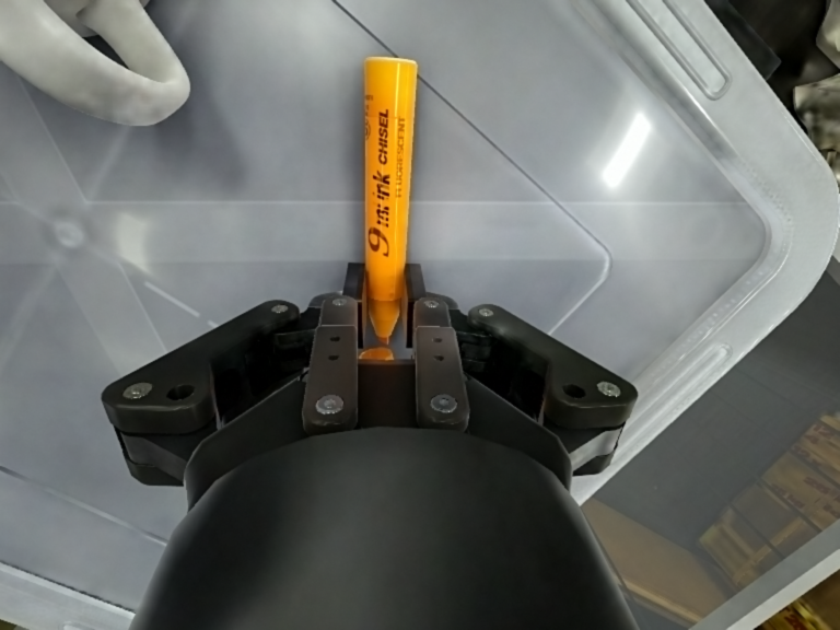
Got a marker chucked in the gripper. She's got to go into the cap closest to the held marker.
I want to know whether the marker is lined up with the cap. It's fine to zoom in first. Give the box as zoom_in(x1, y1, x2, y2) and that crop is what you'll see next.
zoom_in(330, 280, 440, 390)
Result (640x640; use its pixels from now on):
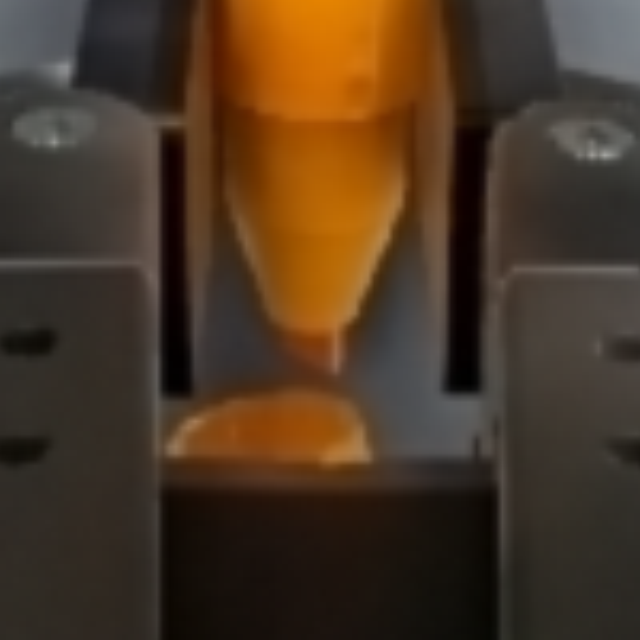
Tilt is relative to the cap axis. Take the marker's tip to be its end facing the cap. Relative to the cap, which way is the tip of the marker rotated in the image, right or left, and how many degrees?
Left, 11 degrees
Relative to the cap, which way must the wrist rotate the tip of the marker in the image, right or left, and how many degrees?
Right, 11 degrees
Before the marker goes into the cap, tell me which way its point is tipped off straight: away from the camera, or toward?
Away
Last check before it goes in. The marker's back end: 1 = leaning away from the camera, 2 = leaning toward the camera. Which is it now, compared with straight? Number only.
2
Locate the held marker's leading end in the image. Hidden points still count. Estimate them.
[317, 367]
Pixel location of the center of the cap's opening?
[263, 434]
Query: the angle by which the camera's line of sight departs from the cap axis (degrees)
63°
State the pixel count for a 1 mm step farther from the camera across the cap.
5.5
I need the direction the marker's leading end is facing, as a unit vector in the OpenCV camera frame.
[-0.06, 0.89, 0.44]
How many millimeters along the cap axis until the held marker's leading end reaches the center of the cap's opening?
4.9 mm
